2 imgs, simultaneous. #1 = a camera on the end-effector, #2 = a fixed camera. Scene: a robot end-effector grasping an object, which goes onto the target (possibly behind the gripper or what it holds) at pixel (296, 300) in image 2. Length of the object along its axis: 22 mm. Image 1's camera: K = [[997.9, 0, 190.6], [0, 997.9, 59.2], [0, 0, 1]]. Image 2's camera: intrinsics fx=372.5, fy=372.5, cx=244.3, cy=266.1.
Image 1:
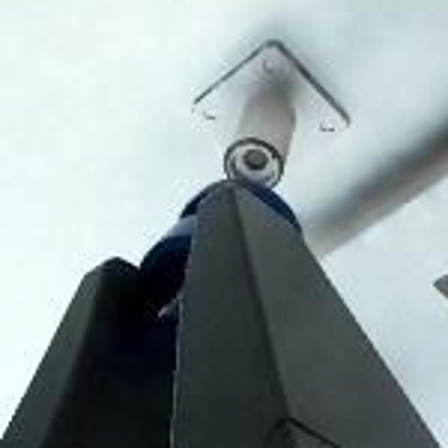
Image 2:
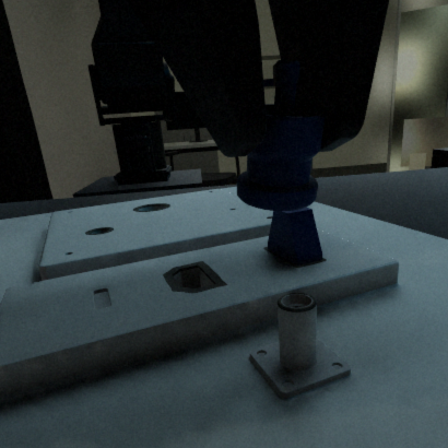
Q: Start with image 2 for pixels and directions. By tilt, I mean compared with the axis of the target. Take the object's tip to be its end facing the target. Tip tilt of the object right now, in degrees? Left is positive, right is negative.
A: +7°
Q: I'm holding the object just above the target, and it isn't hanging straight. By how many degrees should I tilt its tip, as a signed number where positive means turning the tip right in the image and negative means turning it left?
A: 7°
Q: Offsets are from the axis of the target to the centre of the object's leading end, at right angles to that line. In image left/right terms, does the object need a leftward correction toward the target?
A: No
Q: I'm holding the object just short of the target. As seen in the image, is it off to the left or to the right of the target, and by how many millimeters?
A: To the left, 3 mm
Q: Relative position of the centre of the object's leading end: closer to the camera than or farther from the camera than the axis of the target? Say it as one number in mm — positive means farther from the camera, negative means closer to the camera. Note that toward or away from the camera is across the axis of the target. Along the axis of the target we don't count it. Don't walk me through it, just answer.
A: -3
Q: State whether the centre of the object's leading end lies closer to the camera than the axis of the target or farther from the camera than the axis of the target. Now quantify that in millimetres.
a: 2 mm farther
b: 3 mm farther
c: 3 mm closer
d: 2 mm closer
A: c
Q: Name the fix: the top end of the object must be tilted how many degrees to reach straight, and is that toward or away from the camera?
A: 9 degrees away from the camera
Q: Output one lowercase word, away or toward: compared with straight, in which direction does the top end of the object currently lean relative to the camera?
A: toward
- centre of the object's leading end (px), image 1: [243, 237]
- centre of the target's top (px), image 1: [252, 167]
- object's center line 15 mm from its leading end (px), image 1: [195, 299]
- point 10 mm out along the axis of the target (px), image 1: [240, 205]
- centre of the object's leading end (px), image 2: [276, 196]
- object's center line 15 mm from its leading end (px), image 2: [283, 109]
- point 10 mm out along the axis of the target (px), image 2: [295, 256]
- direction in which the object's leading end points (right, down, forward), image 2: [-0.04, 0.85, 0.52]
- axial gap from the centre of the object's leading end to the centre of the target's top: 23 mm
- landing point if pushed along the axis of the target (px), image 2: [280, 308]
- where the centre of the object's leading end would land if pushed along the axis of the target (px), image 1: [271, 142]
